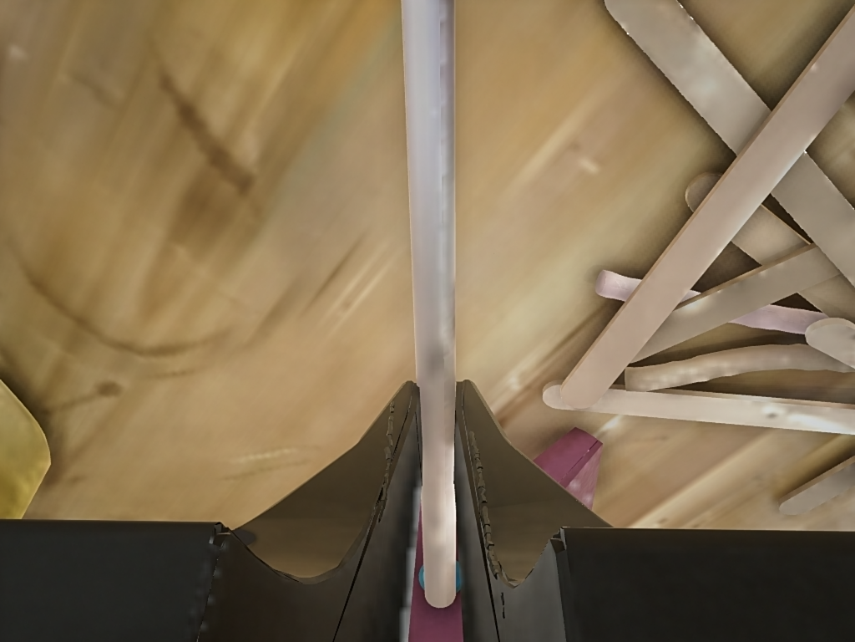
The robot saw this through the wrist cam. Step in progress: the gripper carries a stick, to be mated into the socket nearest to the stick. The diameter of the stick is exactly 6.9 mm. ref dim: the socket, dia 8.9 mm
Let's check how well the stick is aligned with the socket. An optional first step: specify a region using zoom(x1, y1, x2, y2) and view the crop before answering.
zoom(360, 482, 520, 642)
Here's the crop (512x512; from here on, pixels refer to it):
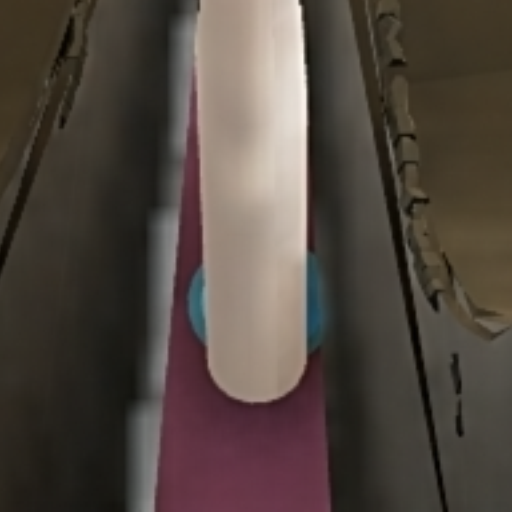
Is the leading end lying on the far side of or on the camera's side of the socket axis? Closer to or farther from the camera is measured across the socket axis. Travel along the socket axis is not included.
Camera's side
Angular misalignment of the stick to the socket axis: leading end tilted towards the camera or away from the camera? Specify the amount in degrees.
Towards, 3.1°
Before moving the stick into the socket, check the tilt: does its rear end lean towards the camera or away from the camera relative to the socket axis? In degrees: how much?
Away, 3.1°
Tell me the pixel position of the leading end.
[256, 361]
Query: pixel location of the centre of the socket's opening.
[262, 301]
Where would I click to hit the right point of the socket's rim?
[323, 299]
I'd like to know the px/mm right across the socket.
13.7
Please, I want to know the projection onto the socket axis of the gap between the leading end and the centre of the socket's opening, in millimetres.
2.3 mm
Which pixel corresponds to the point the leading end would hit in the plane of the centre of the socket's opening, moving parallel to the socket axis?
[257, 378]
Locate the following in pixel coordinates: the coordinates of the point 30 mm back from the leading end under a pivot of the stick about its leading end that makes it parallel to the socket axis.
[248, 102]
